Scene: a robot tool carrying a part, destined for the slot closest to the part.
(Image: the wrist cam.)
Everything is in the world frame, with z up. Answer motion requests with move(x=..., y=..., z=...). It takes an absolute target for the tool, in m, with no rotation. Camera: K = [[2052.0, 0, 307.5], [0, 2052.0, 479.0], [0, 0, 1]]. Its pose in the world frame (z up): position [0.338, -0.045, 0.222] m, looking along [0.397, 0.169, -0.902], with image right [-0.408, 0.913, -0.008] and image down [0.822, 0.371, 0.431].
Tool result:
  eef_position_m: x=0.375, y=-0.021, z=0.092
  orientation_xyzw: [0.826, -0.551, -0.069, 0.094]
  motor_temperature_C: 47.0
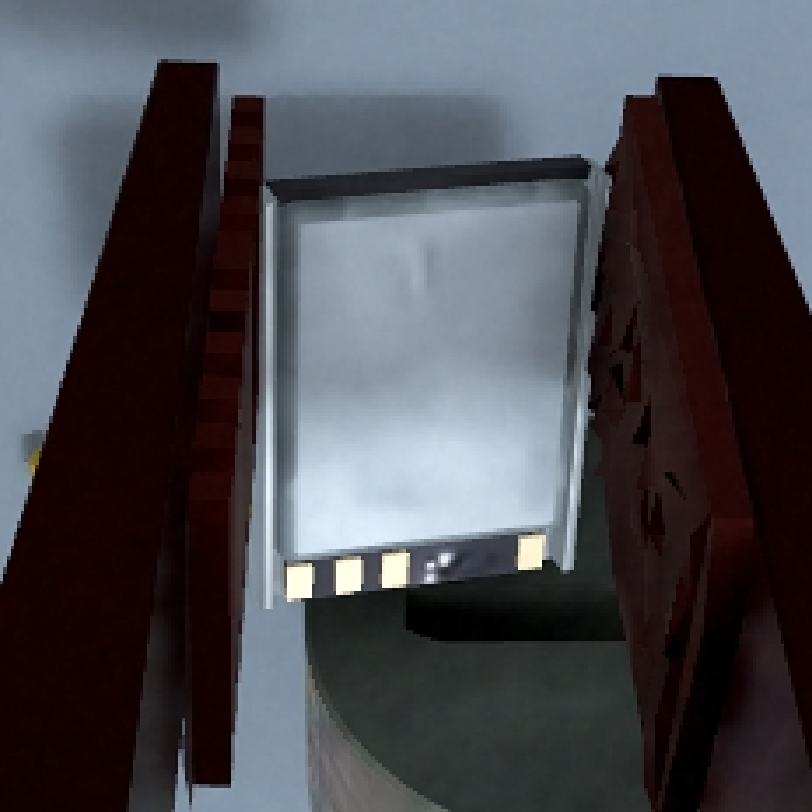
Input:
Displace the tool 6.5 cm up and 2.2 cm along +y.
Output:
move(x=0.375, y=0.001, z=0.157)
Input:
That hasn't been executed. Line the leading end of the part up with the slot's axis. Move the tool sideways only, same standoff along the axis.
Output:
move(x=0.369, y=-0.011, z=0.091)
